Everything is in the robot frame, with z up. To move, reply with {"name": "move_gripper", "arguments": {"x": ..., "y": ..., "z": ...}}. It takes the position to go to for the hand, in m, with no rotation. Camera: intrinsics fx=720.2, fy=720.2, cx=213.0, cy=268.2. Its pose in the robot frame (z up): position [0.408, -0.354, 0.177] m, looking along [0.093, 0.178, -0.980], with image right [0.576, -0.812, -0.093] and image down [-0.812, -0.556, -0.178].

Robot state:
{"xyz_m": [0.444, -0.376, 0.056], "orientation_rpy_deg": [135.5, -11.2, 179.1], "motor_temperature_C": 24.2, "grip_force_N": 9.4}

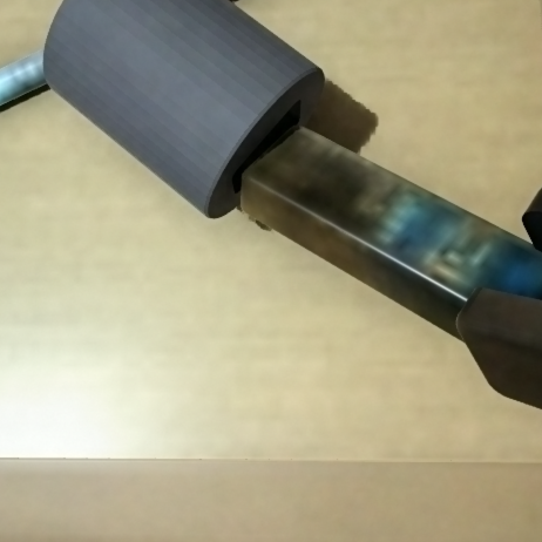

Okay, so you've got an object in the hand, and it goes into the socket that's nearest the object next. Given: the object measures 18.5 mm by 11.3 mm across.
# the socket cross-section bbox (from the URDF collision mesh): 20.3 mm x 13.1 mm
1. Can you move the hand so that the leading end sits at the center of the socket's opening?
{"name": "move_gripper", "arguments": {"x": 0.447, "y": -0.374, "z": 0.056}}
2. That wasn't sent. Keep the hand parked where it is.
{"name": "move_gripper", "arguments": {"x": 0.444, "y": -0.376, "z": 0.056}}
